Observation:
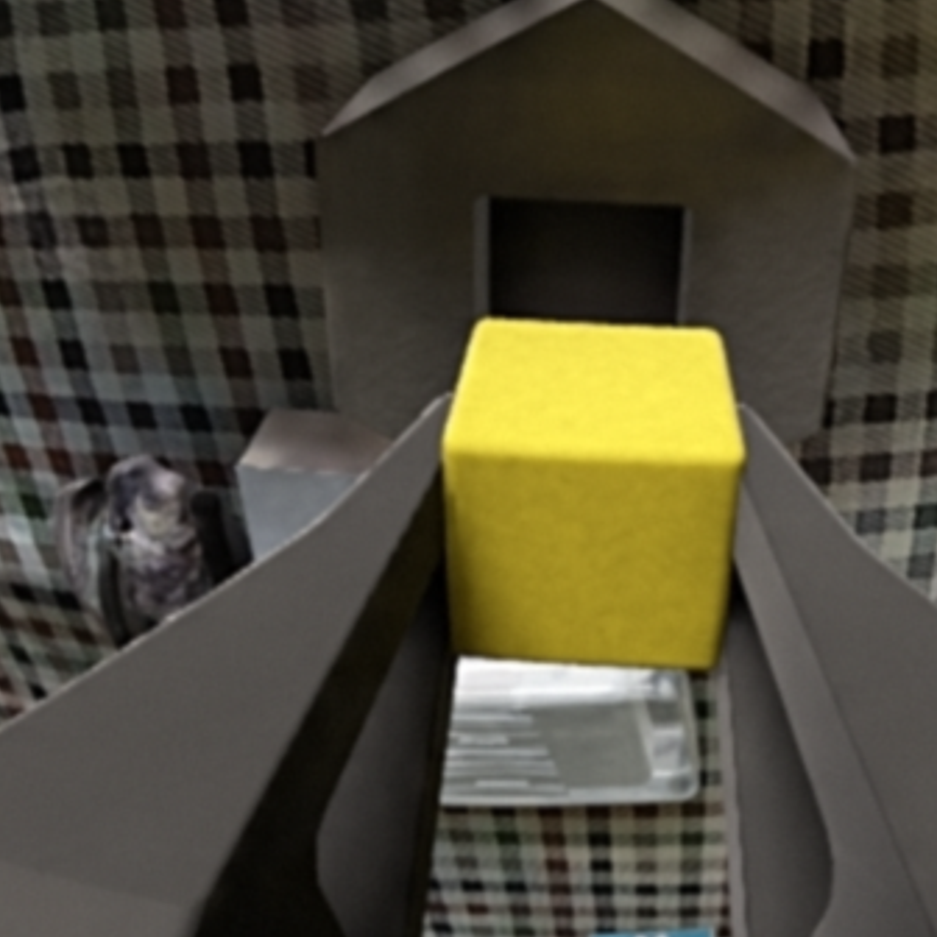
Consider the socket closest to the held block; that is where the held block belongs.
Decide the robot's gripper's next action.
Swing the held block's rear end 3° to the far side, pivoting on its leading end. Move the held block 3 mm left. Then guide it straight in.
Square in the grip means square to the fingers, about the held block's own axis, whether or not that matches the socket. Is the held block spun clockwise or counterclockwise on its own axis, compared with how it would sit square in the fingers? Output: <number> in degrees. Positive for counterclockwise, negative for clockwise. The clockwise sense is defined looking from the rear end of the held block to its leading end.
-1
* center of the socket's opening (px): x=580, y=299
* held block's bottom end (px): x=594, y=426
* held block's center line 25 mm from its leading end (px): x=586, y=556
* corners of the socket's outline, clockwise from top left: x=473, y=195, x=693, y=205, x=679, y=393, x=476, y=383
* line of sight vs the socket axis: 27°
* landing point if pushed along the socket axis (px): x=602, y=301
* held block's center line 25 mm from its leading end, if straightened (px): x=585, y=567
